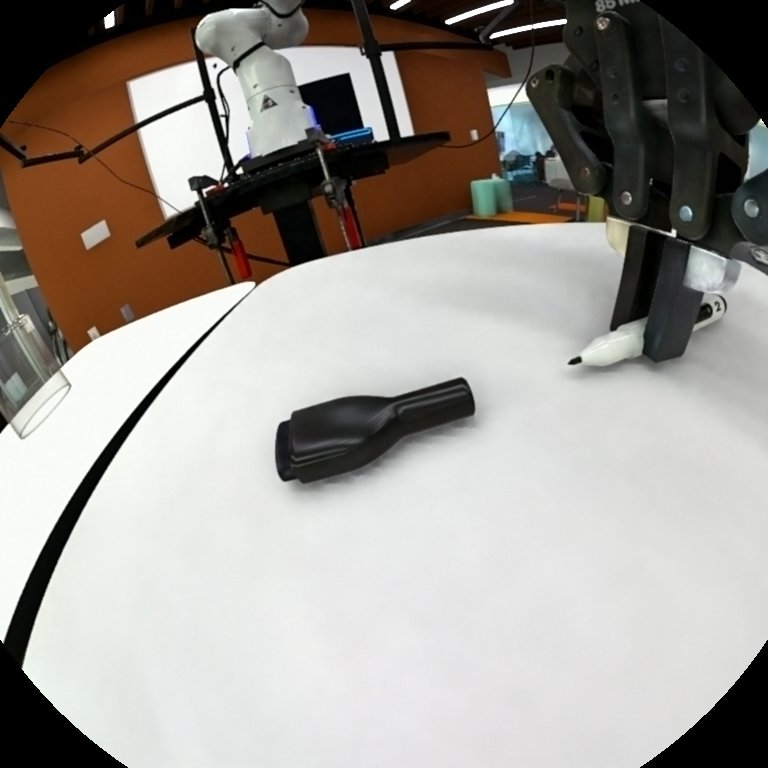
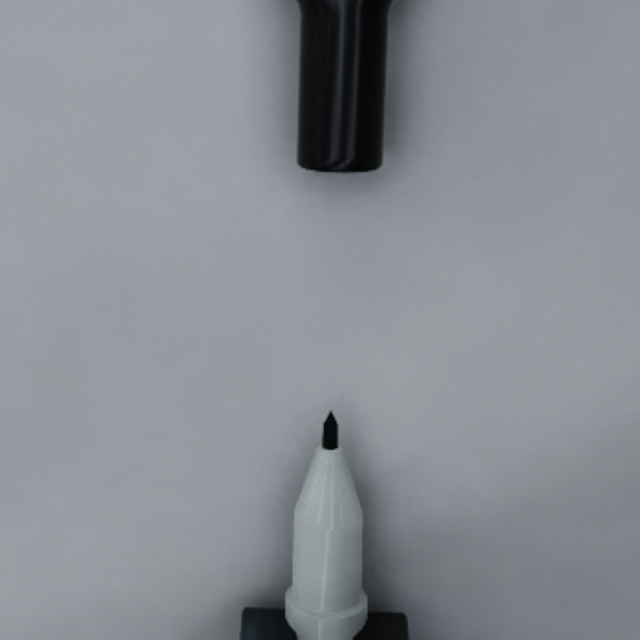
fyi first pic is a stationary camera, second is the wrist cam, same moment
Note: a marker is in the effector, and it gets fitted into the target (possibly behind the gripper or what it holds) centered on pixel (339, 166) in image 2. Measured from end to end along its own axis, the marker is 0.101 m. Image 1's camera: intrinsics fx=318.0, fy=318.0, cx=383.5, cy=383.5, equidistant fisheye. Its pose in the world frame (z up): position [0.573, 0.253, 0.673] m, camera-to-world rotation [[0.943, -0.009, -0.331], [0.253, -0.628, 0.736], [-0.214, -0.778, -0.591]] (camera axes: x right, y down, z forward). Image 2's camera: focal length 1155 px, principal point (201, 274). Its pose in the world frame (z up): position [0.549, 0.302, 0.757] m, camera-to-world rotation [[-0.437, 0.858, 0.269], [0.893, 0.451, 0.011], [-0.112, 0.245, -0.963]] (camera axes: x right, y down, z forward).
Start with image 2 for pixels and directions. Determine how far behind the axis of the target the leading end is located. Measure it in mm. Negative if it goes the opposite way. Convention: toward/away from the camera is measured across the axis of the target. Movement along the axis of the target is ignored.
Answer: 0.1
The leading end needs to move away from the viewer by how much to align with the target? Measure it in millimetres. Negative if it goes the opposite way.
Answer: -0.1
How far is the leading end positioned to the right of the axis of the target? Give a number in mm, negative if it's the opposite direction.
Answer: -0.2
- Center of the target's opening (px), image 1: (467, 396)
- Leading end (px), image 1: (566, 364)
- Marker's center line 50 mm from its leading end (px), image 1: (666, 326)
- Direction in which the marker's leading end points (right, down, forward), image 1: [-0.96, 0.29, -0.03]
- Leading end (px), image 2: (330, 409)
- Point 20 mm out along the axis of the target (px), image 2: (334, 329)
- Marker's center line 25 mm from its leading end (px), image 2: (326, 591)
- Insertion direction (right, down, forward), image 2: [0.00, -0.97, -0.25]
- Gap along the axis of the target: 30.4 mm
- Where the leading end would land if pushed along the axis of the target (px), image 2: (338, 165)
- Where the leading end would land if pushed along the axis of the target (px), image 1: (468, 396)
